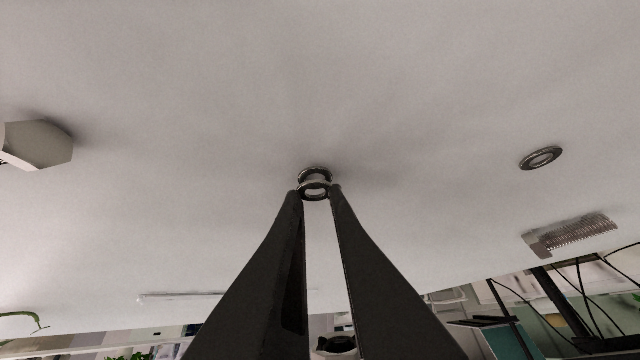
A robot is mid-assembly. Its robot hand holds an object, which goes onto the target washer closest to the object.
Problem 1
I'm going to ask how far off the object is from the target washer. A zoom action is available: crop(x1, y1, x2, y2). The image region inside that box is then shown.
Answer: crop(260, 120, 360, 220)
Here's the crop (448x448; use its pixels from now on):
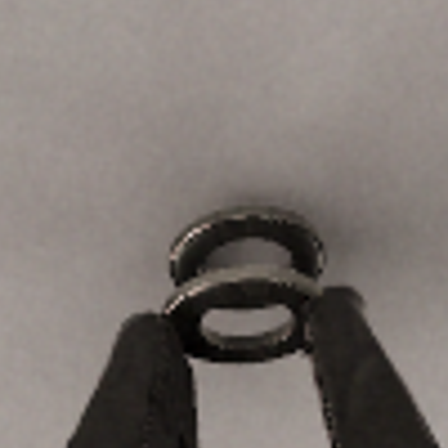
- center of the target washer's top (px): x=248, y=268
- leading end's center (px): x=245, y=311
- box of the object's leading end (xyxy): [162, 264, 328, 352]
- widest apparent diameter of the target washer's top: 159 px
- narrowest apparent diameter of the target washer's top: 95 px
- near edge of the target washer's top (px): x=243, y=217
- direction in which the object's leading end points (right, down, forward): [-0.09, -0.83, 0.56]
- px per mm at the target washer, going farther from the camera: 4.9
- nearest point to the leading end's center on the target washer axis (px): x=253, y=320
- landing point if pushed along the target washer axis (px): x=240, y=259
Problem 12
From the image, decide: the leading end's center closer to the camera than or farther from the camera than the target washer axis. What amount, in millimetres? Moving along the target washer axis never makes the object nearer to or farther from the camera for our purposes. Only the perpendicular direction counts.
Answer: closer, 2.0 mm
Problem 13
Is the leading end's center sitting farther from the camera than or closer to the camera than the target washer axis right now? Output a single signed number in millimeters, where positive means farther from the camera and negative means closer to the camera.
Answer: -2.0
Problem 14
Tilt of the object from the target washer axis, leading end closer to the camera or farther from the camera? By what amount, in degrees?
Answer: closer, 3 degrees
